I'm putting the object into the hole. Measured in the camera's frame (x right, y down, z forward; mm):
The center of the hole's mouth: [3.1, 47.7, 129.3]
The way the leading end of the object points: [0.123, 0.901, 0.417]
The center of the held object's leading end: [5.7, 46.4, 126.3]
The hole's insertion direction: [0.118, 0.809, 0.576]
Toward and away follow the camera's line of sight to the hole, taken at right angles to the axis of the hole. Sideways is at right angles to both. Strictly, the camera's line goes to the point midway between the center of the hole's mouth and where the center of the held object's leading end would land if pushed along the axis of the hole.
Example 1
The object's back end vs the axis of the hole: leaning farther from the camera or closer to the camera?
farther
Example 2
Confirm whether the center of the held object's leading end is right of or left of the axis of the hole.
right
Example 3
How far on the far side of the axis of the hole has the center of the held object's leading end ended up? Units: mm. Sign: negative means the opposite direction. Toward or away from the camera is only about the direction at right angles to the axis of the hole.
-2.1
